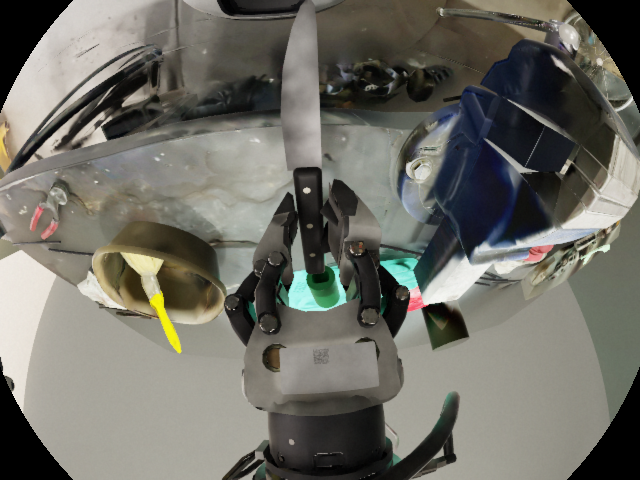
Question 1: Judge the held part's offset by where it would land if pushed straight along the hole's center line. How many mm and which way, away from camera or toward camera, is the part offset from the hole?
8.3 mm toward the camera.

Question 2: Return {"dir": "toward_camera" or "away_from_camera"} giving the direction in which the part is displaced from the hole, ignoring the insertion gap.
{"dir": "toward_camera"}

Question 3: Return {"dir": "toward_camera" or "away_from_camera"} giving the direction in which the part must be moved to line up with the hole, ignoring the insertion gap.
{"dir": "away_from_camera"}

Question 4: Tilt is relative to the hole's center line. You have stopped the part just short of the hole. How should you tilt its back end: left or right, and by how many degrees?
Left, 9°
